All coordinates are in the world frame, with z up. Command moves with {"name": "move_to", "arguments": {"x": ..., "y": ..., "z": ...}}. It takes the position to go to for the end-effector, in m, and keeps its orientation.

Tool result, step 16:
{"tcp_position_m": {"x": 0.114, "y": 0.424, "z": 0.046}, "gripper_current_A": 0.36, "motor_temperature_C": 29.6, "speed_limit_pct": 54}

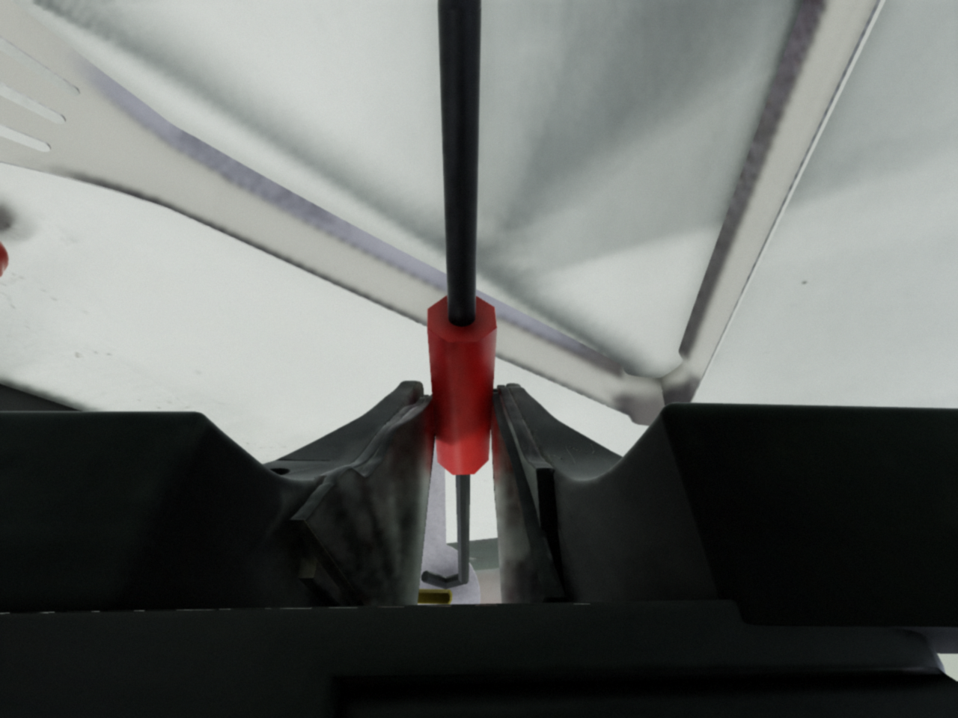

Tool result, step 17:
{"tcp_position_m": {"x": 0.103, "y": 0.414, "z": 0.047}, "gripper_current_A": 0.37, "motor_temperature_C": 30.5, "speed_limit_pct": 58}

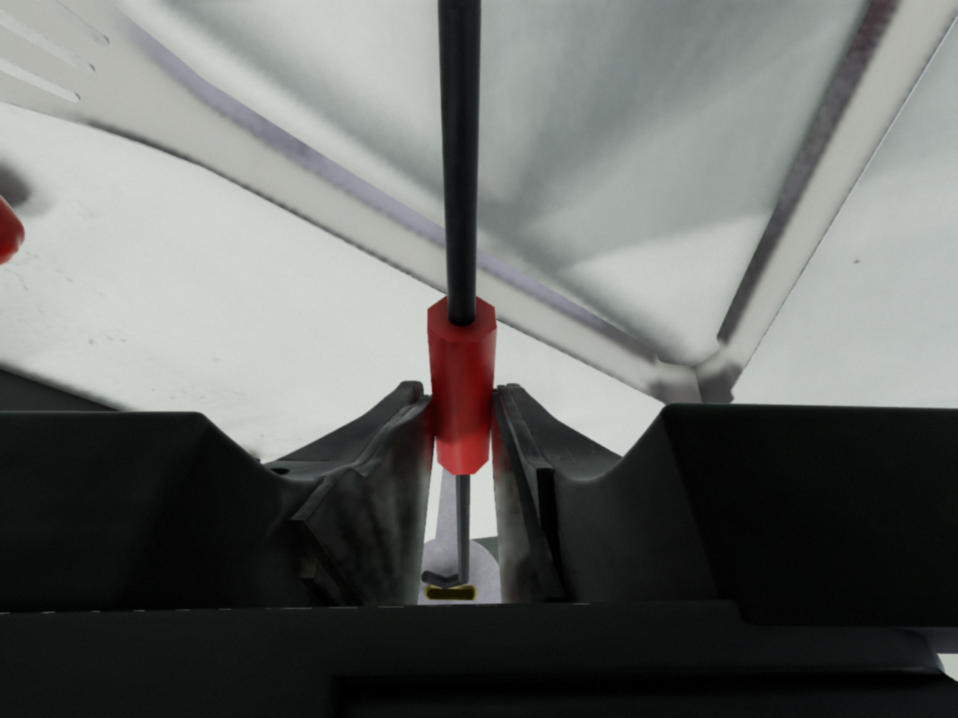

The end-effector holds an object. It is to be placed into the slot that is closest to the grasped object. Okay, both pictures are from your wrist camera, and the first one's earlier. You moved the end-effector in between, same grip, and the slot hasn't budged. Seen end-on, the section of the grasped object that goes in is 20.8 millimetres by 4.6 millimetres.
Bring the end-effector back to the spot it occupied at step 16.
{"name": "move_to", "arguments": {"x": 0.114, "y": 0.424, "z": 0.046}}
